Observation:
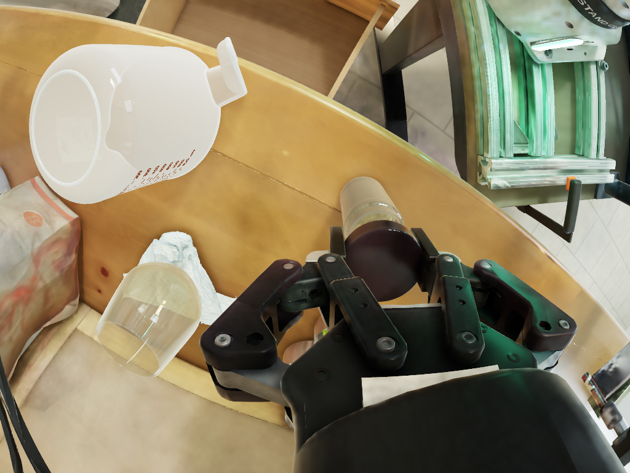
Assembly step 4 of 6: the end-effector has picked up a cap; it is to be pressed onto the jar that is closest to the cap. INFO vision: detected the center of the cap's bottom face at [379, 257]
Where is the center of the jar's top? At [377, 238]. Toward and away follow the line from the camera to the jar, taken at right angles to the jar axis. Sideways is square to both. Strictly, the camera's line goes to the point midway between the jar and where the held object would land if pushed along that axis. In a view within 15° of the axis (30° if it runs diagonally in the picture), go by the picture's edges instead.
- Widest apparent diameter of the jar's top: 60 px
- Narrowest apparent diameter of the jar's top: 53 px
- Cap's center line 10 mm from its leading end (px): [382, 266]
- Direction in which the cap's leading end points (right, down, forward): [0.04, -0.42, 0.91]
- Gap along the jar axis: 27.1 mm
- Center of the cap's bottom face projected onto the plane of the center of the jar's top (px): [372, 236]
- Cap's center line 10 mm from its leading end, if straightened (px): [382, 266]
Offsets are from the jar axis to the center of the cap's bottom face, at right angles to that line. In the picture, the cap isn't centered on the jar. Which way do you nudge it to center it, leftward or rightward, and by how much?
Rightward, 2.3 mm
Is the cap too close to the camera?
Yes.
